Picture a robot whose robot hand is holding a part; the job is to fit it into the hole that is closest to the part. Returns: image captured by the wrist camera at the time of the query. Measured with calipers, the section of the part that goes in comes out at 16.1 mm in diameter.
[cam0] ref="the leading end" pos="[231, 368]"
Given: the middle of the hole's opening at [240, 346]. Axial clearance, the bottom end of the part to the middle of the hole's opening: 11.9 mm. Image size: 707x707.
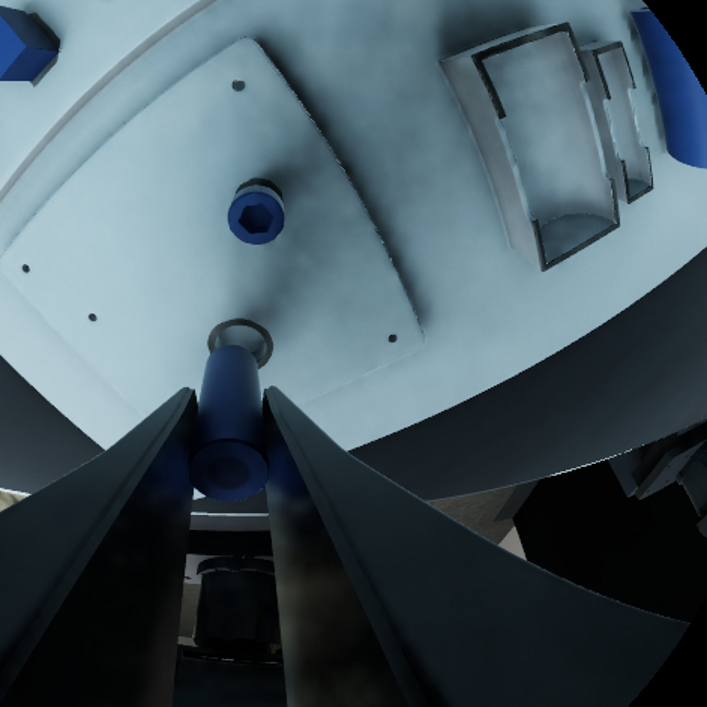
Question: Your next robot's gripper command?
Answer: Swing the part's rear end 3 deg left and 16 deg away from the camera, pivoting on its leading end. Shift the part 1.9 mm right. Then slide it straight in.

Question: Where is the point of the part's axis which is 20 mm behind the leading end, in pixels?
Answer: [230, 399]

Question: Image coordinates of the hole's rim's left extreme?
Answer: [215, 343]

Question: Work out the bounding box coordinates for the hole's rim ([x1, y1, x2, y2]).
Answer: [215, 325, 266, 366]

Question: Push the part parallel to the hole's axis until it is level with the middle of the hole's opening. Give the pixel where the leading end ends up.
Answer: [235, 346]

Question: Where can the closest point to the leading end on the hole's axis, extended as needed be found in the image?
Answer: [237, 369]

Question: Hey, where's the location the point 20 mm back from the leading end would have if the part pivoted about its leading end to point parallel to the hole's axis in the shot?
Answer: [224, 415]

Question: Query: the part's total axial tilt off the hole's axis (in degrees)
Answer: 16
